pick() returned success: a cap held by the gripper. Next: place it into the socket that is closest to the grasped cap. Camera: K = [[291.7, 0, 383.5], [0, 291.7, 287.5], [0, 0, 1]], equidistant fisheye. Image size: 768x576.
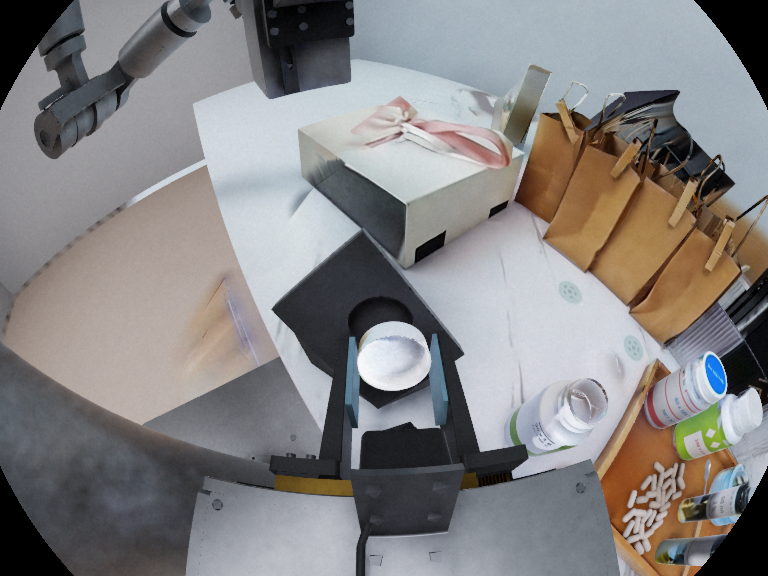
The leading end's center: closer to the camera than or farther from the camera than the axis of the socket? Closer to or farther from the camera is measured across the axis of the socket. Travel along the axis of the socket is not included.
farther
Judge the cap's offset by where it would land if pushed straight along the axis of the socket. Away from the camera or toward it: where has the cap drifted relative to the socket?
Away from it
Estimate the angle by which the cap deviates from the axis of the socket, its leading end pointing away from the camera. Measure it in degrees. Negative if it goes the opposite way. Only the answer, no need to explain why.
-6
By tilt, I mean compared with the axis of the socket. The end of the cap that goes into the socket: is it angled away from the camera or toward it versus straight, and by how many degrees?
Toward the camera, 6°
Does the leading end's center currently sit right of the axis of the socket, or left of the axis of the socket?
right
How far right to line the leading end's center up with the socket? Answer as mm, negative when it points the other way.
-6.3
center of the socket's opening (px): [380, 327]
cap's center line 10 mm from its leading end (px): [393, 360]
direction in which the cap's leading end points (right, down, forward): [-0.02, -0.45, 0.89]
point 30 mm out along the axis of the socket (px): [381, 355]
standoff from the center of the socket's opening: 14.6 mm
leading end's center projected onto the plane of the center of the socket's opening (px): [391, 336]
